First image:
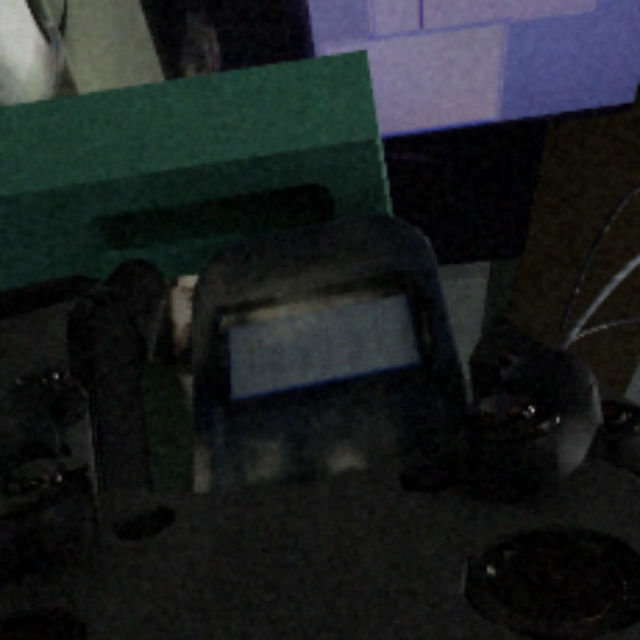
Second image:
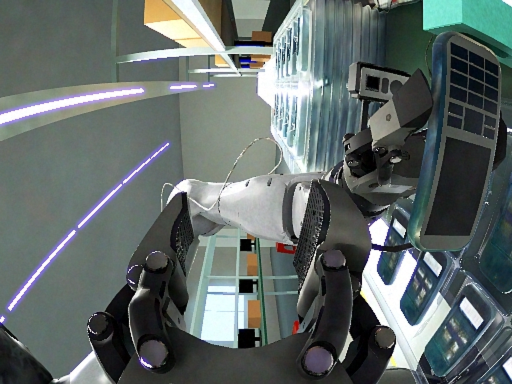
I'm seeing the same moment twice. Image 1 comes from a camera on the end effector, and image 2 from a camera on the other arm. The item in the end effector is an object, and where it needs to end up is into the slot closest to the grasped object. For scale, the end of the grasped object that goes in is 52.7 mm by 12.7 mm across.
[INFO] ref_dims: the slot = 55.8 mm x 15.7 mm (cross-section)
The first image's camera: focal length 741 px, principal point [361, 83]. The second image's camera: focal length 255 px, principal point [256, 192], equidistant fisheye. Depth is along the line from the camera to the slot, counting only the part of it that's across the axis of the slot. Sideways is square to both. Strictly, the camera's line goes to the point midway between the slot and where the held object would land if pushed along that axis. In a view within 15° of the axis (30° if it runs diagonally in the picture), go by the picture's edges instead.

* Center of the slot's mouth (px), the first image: [212, 221]
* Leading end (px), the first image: [309, 233]
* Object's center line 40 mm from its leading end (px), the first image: [331, 416]
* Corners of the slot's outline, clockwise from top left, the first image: [78, 219], [328, 180], [338, 223], [104, 259]
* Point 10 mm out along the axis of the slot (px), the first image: [210, 258]
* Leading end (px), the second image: [469, 41]
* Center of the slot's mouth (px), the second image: [486, 46]
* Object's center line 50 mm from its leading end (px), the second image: [466, 122]
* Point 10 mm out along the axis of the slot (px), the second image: [485, 60]
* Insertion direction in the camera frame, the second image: [0.02, -0.90, -0.43]
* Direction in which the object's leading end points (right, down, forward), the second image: [0.08, -0.95, -0.29]
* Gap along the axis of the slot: 4 mm
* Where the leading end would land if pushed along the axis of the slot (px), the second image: [469, 35]
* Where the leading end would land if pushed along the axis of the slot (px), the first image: [308, 220]
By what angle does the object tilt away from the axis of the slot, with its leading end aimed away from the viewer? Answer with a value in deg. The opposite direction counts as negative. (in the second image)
8
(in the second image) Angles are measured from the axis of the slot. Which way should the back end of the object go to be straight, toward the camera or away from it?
Away from the camera, by 8°.
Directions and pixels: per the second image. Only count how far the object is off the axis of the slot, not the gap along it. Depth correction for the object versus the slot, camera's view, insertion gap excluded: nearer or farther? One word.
farther
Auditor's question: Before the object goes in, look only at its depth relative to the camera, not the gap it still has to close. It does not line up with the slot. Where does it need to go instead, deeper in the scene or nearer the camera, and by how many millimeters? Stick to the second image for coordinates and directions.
Deeper in the scene, 19 mm
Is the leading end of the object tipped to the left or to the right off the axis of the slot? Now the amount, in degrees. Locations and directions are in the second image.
Left, 4°
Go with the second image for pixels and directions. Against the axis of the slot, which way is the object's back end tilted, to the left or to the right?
Right
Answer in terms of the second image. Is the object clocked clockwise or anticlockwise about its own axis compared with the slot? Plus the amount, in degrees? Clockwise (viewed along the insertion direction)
0°
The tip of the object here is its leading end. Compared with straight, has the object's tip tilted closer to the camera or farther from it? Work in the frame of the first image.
Closer to the camera.
